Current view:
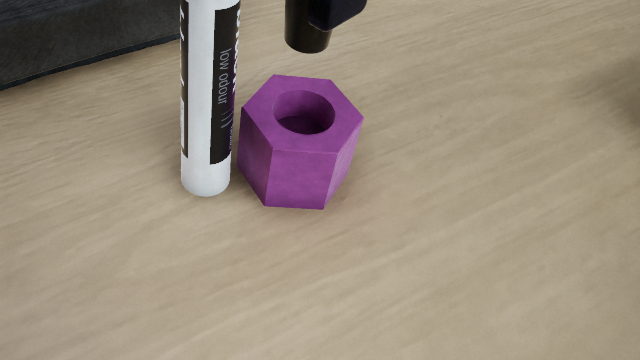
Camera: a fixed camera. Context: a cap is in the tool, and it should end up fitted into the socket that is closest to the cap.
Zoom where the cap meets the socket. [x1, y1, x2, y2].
[200, 0, 390, 190]
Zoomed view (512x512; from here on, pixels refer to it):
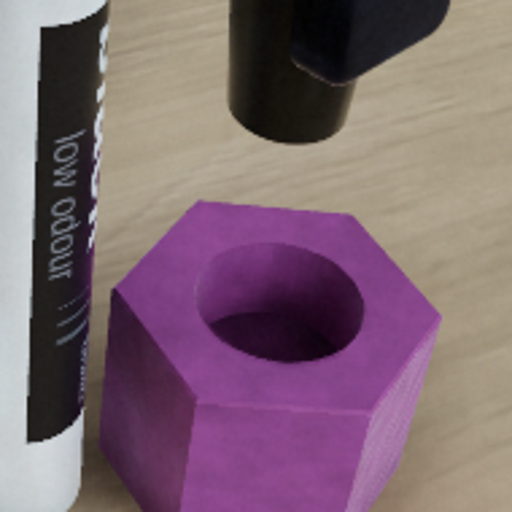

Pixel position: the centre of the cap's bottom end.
[287, 107]

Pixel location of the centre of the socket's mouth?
[280, 300]

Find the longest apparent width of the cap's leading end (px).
123 px

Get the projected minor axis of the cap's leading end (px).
75 px

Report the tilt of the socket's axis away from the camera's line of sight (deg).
47 degrees

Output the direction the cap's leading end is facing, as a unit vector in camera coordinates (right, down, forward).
[-0.15, 0.64, 0.76]

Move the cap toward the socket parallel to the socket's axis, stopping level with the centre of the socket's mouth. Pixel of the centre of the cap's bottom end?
[260, 261]

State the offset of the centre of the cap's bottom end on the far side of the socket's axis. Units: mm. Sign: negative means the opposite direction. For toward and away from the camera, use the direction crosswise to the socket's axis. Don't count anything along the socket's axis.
7.0

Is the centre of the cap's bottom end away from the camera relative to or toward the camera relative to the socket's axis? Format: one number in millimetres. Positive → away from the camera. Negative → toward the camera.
7.0

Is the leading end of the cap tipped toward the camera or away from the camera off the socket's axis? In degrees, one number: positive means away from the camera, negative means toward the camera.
0

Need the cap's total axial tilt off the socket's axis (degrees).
1 degree
